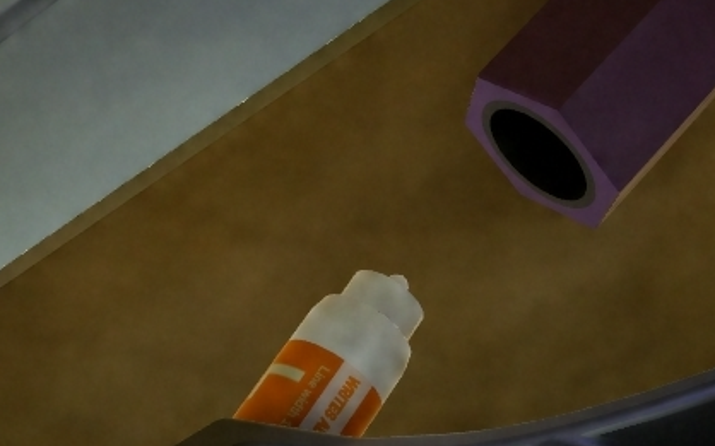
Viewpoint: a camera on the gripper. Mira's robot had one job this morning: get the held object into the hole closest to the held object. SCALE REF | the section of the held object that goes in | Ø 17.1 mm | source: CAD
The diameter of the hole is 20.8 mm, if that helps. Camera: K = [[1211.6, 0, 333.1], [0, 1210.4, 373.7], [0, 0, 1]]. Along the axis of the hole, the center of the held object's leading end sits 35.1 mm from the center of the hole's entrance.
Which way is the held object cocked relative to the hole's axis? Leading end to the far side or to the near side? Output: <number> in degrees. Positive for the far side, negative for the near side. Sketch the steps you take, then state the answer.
If it were straight, the held object would be seen about 74° from end-on
It's seen about 65° from end-on
Its tail end leans 74 - 65 = 9° to the near side, so its leading end points to the far side
=> 9
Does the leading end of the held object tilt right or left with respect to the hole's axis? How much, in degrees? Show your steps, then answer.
Leading end at (402, 277)
20 mm back along its center line: (332, 376)
If it were straight, that would be at (316, 369)
The difference has a component of 17.0 px right
At about 6.62 px/mm, that's 17.0 / 6.62 = 2.6 mm
Its tail end leans asin(2.6 / 20) = 7° that way, so its leading end points left
=> Left, 7°
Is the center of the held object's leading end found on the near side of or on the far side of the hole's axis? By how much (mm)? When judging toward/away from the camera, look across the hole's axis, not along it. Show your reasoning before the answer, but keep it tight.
Leading end at (402, 277), hole at (537, 155)
Gap along the axis ≈ 35.1 mm
Pushed straight in, it lands at (545, 123)
Its miss has a component of 29.1 px to the near side
Scale that way ≈ 2.67 px/mm
Offset = 29.1 / 2.67 = 10.9 mm
=> Near side, 10.9 mm
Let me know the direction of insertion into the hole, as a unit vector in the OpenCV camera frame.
[0.67, -0.72, 0.19]
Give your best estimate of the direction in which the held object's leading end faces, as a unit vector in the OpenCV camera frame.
[0.54, -0.77, 0.33]
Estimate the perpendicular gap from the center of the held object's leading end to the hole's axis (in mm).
11.2 mm
